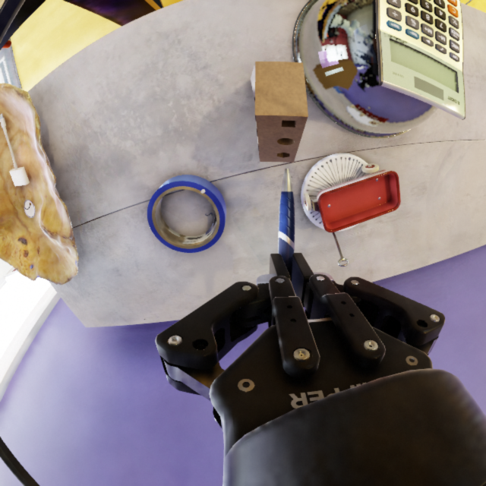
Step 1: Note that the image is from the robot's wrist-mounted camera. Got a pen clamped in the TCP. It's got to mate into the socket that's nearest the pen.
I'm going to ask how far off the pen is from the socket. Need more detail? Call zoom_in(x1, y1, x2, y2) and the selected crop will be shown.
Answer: zoom_in(230, 120, 340, 230)
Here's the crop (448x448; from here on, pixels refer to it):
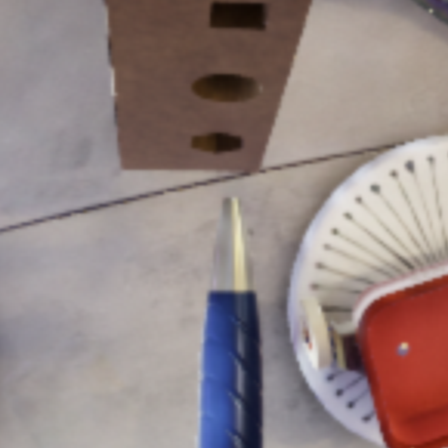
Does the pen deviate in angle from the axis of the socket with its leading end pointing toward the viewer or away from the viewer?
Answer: Toward
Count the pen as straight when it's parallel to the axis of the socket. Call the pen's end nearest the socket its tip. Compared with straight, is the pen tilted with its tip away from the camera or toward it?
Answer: It's tilted with its tip toward the camera.
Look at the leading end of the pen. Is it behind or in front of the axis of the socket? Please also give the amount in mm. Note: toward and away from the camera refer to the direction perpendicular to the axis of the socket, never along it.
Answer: 5.3 mm in front
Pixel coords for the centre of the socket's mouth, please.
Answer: (226, 88)
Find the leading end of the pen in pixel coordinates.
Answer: (231, 198)
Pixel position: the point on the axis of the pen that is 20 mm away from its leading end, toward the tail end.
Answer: (232, 318)
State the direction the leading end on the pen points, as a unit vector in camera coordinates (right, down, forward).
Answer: [-0.01, -0.98, -0.20]
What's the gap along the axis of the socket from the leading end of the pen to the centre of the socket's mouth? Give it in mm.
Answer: 22.6 mm
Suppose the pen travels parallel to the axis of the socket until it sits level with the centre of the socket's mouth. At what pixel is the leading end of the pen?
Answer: (229, 76)
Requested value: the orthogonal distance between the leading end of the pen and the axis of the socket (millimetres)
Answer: 5.3
